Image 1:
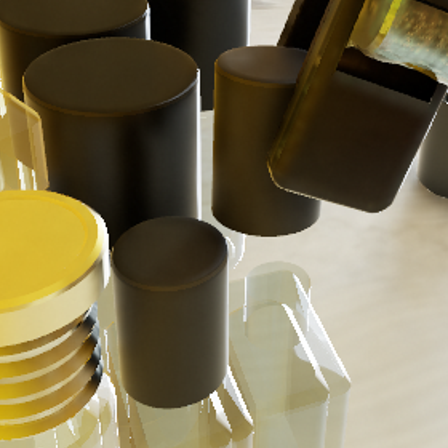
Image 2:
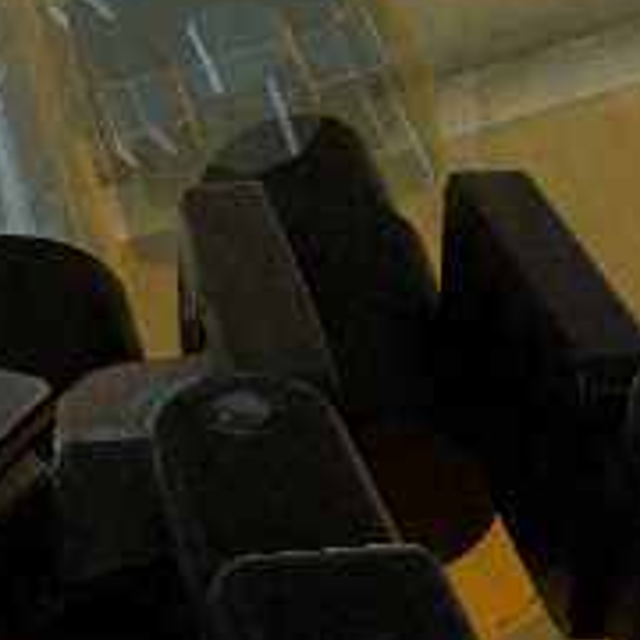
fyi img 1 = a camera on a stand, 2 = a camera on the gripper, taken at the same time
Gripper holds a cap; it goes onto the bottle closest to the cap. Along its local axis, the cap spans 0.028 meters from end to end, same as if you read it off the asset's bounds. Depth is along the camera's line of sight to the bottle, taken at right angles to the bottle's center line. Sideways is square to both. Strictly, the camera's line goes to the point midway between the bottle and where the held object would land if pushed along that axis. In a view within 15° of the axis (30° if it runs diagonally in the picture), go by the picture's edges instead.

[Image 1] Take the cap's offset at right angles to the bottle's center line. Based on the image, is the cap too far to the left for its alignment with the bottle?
Yes
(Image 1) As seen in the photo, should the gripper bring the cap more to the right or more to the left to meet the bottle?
It should bring it more to the right.
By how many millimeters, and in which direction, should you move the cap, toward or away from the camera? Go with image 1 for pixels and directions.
2 mm away from the camera
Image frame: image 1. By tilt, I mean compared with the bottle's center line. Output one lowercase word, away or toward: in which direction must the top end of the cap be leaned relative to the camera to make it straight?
toward
